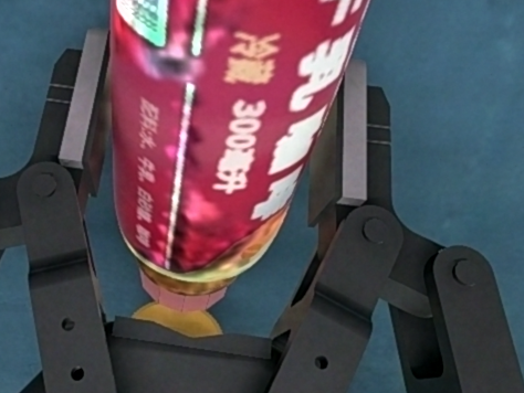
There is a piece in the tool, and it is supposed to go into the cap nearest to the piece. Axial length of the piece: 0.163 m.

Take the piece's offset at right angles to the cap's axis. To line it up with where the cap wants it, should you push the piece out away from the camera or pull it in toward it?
Pull in

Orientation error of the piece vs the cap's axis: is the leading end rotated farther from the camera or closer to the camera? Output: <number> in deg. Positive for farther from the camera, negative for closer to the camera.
15

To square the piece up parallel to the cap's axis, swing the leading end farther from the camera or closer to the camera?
closer

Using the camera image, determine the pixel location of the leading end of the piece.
x=184, y=272

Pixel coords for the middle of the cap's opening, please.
x=174, y=334

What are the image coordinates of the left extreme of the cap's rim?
x=131, y=327

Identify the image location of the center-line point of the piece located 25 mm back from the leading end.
x=192, y=231

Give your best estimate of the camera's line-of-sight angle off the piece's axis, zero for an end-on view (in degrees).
32

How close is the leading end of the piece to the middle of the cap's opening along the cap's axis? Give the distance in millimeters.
29.8 mm

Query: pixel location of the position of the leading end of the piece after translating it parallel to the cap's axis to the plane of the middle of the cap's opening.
x=176, y=328

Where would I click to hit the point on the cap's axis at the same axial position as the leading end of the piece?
x=182, y=278

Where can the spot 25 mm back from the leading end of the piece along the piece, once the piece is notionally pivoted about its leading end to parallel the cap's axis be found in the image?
x=192, y=217

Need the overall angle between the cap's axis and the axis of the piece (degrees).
15
